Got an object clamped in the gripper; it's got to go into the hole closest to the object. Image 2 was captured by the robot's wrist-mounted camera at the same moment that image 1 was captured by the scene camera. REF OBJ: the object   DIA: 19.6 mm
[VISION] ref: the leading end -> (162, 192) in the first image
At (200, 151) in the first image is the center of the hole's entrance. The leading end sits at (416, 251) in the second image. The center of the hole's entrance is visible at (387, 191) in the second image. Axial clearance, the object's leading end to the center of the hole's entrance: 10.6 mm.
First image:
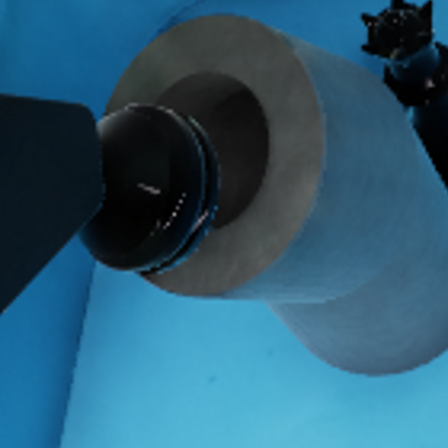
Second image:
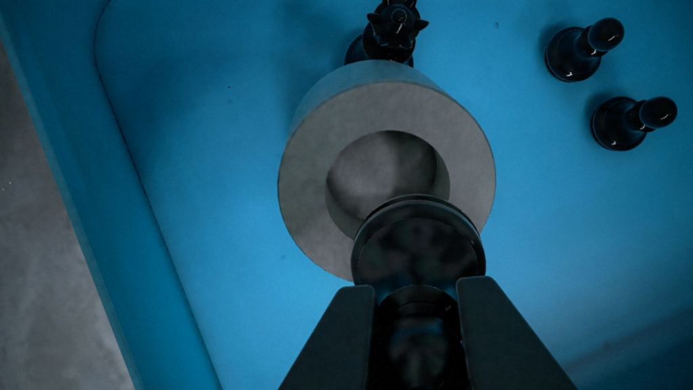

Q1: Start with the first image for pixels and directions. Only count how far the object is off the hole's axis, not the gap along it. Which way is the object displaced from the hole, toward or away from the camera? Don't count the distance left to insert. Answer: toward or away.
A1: toward
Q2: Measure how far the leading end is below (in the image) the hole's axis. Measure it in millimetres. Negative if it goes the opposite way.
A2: 5.9
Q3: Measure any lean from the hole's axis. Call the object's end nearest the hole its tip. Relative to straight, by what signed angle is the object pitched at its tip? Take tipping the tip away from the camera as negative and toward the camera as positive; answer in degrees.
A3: +8°
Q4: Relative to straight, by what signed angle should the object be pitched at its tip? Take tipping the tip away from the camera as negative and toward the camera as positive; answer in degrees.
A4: -8°
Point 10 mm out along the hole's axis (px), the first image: (154, 140)
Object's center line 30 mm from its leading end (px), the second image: (421, 381)
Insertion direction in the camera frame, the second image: [-0.03, -0.36, 0.93]
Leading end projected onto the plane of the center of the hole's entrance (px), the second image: (406, 223)
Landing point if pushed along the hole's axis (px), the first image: (212, 200)
